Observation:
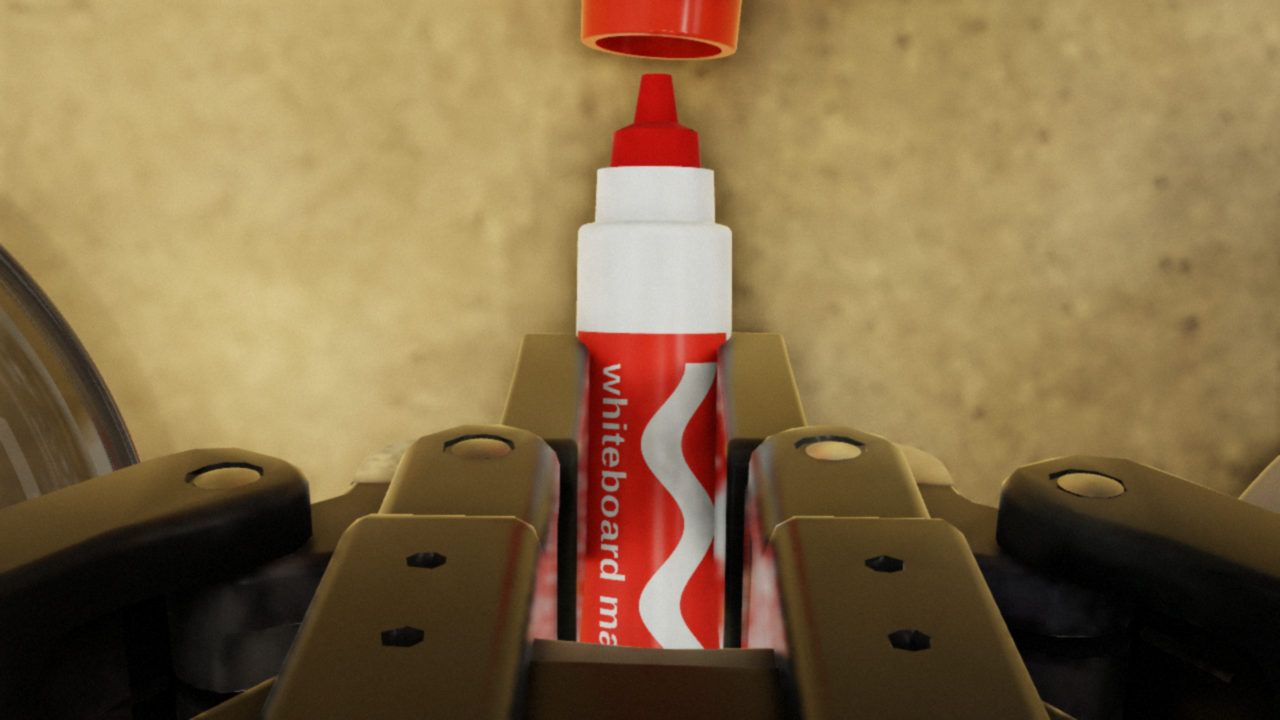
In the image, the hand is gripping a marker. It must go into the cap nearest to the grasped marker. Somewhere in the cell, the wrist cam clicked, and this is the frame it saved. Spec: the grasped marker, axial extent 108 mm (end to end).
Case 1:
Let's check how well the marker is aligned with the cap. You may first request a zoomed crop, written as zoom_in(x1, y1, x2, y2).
zoom_in(390, 0, 860, 470)
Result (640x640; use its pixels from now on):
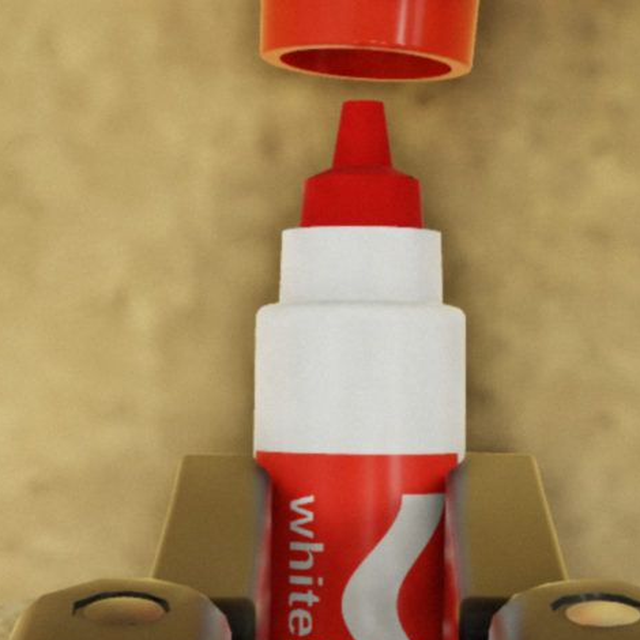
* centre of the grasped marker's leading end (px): [363, 103]
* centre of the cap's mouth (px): [365, 64]
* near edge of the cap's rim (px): [366, 49]
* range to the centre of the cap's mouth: 15.3 cm
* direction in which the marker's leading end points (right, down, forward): [0.01, -1.00, -0.05]
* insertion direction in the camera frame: [0.07, -1.00, -0.05]
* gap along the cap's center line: 2.9 mm
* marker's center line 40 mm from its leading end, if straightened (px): [329, 615]
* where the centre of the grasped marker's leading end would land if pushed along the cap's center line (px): [365, 65]
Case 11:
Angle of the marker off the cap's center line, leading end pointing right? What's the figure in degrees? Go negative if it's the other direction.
-3.2
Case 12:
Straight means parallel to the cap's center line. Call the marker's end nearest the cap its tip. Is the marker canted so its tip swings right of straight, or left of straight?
Left
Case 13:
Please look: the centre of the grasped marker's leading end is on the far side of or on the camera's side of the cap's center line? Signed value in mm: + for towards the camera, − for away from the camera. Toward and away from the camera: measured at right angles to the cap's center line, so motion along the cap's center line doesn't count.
-0.5
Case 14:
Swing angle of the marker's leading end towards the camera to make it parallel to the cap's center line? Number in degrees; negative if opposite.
0.0
